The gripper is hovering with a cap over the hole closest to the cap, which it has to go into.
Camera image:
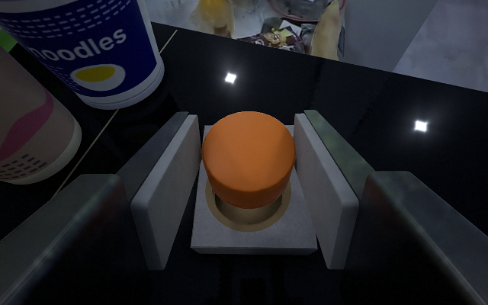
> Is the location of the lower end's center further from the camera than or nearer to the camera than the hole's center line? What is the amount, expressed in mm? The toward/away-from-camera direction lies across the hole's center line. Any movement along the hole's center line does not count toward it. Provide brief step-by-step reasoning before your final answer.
Lower end at (248, 169), hole at (248, 187)
Gap along the axis ≈ 31.4 mm
Pushed straight in, it lands at (249, 195)
Its miss has a component of 7.2 px nearer to the camera
Scale that way ≈ 1.86 px/mm
Offset = 7.2 / 1.86 = 3.9 mm
So: nearer, 3.9 mm

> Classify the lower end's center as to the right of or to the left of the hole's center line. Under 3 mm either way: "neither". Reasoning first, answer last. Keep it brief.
Lower end at (248, 169), hole at (248, 187)
Gap along the axis ≈ 31.4 mm
Pushed straight in, it lands at (249, 195)
Its miss has a component of 1.5 px to the right
Scale that way ≈ 1.95 px/mm
Offset = 1.5 / 1.95 = 0.8 mm
So: neither

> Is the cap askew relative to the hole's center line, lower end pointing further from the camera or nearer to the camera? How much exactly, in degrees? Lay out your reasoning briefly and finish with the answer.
Lower end at (248, 169)
10 mm back along its center line: (248, 157)
If it were straight, that would be at (248, 157)
The difference has a component of 0.2 px further from the camera
At about 2.45 px/mm, that's 0.2 / 2.45 = 0.1 mm
Its tail end leans asin(0.1 / 10) = 1° that way, so its lower end points nearer to the camera
So: nearer, 1°
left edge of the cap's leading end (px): (208, 171)
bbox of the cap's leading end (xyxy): [208, 135, 289, 209]
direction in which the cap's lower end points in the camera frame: [0.02, 0.48, 0.87]
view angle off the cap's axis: 25°
